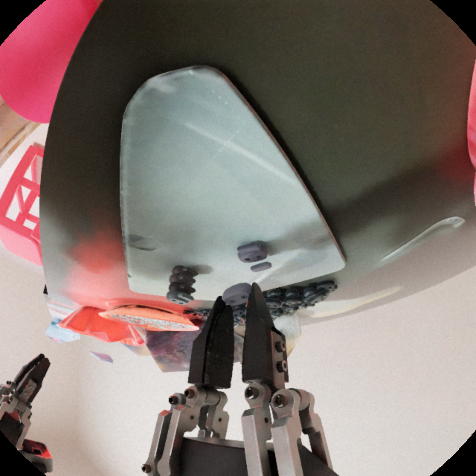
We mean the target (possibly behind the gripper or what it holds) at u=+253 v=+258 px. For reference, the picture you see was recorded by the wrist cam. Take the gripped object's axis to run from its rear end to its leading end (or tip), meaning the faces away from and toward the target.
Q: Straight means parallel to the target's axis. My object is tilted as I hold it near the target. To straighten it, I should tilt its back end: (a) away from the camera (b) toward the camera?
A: a

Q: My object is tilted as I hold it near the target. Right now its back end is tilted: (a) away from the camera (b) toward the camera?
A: b

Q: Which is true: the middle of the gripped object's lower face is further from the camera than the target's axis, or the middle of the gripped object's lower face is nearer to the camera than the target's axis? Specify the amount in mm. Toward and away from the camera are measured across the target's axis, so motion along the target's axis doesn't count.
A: Nearer, 1.5 mm

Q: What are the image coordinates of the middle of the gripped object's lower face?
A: (238, 289)

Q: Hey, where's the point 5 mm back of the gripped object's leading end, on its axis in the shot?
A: (238, 296)

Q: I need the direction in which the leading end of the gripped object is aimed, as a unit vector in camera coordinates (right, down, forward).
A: [0.00, -0.69, 0.72]

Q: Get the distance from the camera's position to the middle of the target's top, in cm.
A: 14.6 cm

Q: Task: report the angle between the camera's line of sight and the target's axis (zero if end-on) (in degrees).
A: 63°

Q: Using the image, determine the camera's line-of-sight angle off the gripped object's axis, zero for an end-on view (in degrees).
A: 58°

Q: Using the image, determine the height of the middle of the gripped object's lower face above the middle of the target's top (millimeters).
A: 23.0 mm

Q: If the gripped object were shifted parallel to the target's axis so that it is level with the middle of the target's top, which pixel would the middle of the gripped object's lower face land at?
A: (237, 257)

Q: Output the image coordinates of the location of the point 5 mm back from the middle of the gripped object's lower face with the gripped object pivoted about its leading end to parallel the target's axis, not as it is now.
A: (238, 297)
